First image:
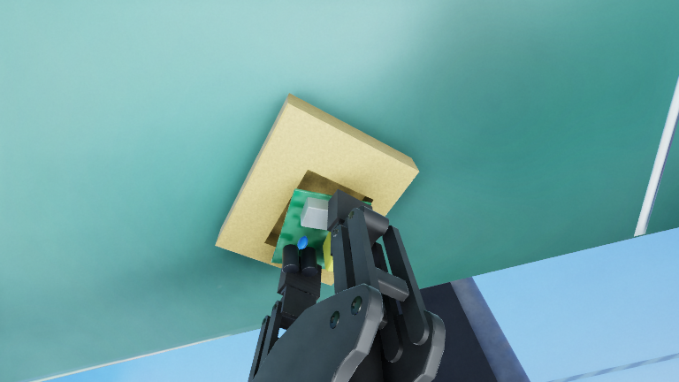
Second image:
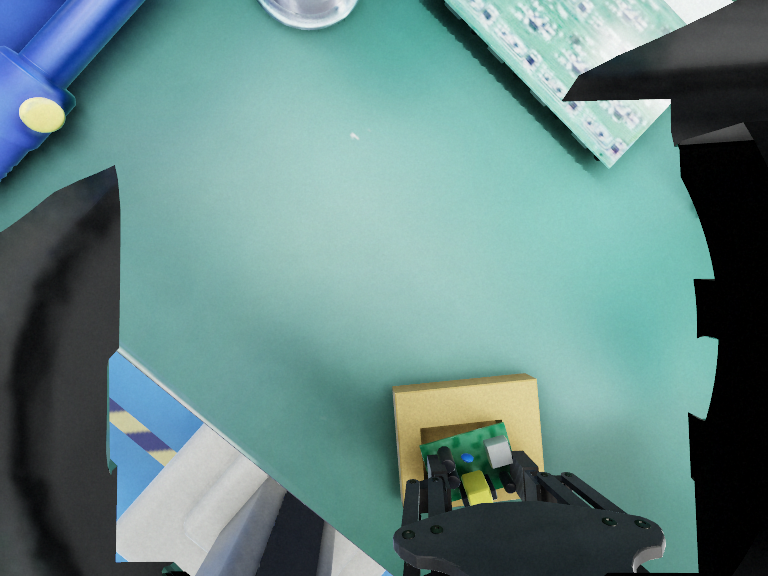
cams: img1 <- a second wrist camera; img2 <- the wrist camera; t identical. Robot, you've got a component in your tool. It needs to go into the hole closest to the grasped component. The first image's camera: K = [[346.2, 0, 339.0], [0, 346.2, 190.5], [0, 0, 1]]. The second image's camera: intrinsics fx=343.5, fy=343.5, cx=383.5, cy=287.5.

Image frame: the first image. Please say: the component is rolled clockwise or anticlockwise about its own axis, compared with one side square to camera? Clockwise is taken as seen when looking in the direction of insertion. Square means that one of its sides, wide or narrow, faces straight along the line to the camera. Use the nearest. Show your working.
Across its leading end, its midline runs from [281, 227] to [353, 238]
Square to the camera, that would run from [281, 237] to [355, 229]
So it's rolled about 21° clockwise
Answer: clockwise
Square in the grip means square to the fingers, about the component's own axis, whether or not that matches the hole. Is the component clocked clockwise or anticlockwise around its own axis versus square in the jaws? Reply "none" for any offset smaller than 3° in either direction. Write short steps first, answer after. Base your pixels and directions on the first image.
Across its leading end, its midline runs from [281, 227] to [353, 238]
Square in the fingers, that would run from [285, 221] to [349, 243]
So it's rolled about 13° anticlockwise
Answer: anticlockwise
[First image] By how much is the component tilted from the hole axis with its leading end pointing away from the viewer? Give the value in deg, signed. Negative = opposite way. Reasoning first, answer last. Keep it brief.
If it were straight, the component would be seen about 39° from end-on
It's seen about 46° from end-on
Its back end leans 46 - 39 = 7° away from the viewer, so its leading end points toward the viewer
Answer: -7
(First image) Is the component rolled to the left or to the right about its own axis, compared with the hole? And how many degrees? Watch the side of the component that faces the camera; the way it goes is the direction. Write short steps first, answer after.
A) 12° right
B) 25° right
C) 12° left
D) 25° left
Across its leading end, its midline runs from [281, 227] to [353, 238]
Matched to the hole, that would run from [284, 221] to [350, 243]
So it's rolled about 12° to the left
Answer: C
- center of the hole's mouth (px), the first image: [317, 221]
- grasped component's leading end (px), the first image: [318, 233]
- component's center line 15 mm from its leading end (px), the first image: [321, 256]
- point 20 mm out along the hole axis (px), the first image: [319, 248]
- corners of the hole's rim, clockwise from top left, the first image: [307, 169], [373, 199], [325, 265], [264, 242]
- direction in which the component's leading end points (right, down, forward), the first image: [-0.12, -0.62, 0.78]
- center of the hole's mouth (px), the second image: [463, 455]
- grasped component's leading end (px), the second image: [469, 463]
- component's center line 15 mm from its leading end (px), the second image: [476, 480]
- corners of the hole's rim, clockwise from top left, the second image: [420, 428], [501, 419], [507, 482], [425, 492]
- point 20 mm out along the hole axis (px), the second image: [475, 473]
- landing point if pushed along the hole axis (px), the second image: [464, 455]
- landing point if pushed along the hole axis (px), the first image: [318, 221]
